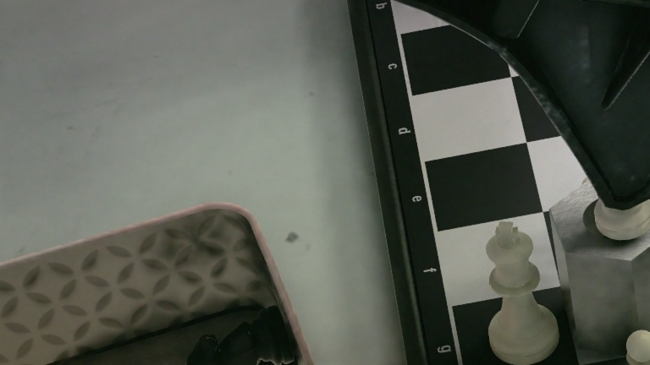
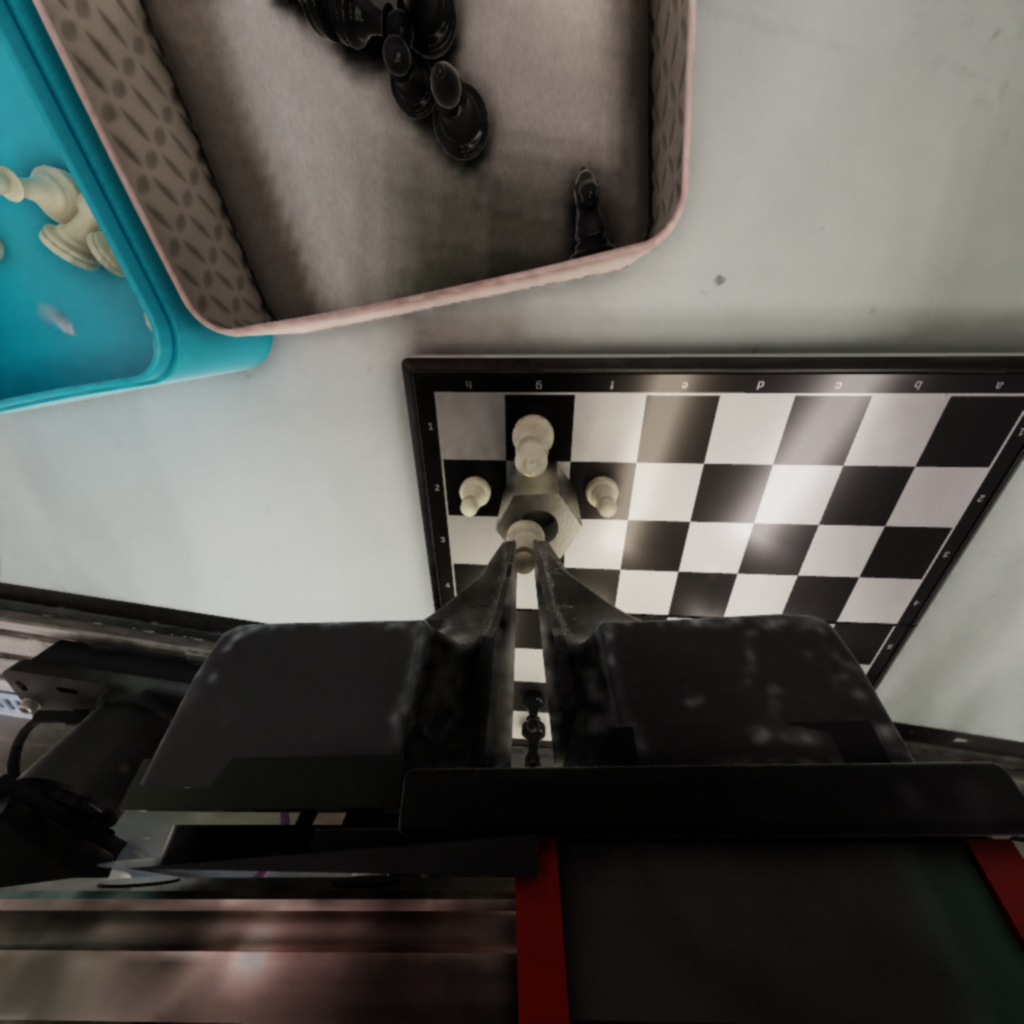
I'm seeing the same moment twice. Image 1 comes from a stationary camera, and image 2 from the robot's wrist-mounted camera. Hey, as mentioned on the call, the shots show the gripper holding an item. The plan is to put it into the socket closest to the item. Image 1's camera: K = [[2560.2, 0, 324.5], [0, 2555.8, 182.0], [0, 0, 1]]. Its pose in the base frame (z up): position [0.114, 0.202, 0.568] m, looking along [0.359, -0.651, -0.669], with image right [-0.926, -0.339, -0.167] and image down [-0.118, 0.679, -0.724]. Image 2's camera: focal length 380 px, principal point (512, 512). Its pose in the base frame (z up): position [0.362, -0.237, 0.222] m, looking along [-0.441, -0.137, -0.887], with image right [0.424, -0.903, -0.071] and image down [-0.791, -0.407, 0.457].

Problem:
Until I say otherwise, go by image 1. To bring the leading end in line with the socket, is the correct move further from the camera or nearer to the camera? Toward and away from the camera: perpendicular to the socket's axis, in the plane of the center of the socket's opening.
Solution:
further
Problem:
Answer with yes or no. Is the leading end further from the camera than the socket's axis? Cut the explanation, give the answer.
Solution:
no
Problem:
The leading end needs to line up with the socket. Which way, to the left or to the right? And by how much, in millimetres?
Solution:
left, 3.0 mm
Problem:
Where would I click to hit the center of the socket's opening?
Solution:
(613, 216)
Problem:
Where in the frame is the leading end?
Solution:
(625, 220)
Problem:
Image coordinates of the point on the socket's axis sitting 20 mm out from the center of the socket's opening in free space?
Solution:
(606, 162)
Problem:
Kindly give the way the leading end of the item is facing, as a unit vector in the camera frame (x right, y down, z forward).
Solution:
[0.19, 0.72, 0.66]
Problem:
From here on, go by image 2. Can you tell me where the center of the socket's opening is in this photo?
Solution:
(538, 528)
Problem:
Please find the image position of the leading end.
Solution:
(525, 536)
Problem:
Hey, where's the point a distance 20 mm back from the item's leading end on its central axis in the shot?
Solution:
(523, 562)
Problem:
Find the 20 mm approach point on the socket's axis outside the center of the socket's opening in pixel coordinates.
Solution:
(537, 554)
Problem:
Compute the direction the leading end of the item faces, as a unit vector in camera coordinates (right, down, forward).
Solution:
[0.07, -0.44, 0.90]
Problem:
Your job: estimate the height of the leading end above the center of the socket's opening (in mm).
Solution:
2.7 mm
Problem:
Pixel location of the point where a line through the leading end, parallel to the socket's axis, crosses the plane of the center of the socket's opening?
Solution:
(526, 532)
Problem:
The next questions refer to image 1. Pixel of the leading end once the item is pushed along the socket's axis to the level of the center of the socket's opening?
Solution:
(626, 227)
